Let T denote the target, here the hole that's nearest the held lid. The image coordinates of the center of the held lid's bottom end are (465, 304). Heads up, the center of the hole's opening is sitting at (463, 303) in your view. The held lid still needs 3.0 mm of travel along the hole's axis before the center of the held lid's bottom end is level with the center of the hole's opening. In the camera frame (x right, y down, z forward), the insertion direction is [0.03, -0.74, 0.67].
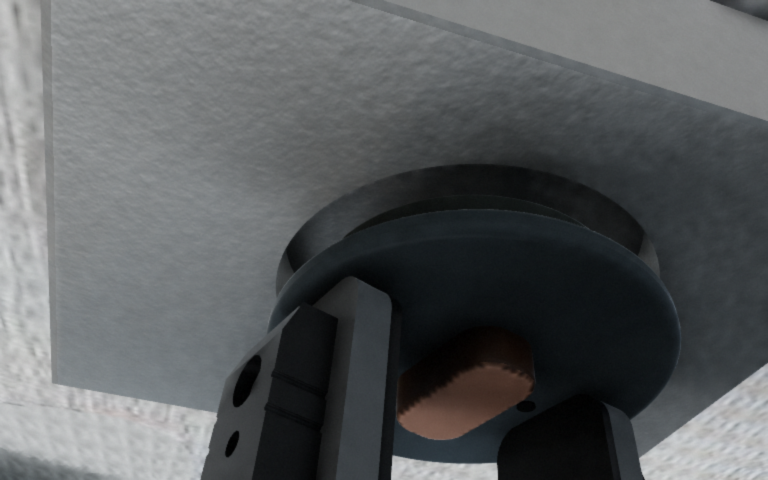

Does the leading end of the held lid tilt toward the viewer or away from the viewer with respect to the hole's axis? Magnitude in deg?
1.6° away
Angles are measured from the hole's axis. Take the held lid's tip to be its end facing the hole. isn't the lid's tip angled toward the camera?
no
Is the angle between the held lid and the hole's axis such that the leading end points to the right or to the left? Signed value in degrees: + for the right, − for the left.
+0.5
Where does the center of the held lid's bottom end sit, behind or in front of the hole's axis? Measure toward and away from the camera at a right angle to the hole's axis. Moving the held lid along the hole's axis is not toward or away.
In front
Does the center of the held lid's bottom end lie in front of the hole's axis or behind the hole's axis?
In front
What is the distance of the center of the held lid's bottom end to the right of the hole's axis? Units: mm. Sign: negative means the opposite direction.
0
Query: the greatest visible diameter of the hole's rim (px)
384
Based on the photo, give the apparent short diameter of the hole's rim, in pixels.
233
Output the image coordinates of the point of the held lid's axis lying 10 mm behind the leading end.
(467, 356)
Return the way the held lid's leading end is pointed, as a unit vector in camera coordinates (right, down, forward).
[0.04, -0.73, 0.69]
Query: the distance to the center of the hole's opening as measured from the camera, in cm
12.4 cm
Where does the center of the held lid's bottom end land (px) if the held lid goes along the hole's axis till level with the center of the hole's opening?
(464, 289)
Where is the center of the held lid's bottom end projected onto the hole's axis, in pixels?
(464, 318)
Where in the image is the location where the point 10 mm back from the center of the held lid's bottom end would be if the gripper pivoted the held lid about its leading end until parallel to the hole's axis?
(468, 357)
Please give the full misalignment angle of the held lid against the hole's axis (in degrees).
1.7
